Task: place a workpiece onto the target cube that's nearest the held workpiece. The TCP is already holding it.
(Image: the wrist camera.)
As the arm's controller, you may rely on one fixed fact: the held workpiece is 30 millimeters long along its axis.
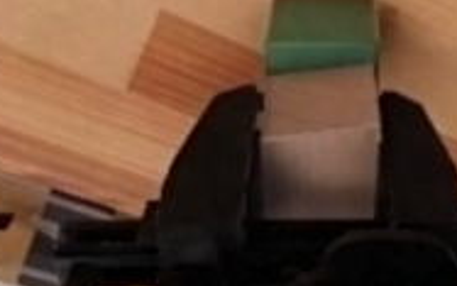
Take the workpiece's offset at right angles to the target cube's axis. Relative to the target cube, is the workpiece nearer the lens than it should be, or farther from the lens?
Farther
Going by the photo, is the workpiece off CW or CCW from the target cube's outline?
It's off 7.0° CCW.
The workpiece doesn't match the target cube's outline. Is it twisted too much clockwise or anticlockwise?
anticlockwise
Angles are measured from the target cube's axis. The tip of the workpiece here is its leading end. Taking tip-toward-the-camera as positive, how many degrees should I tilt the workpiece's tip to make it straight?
2.5 degrees
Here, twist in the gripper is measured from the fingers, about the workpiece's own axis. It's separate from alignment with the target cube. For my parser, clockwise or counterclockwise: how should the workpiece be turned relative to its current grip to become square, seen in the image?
clockwise
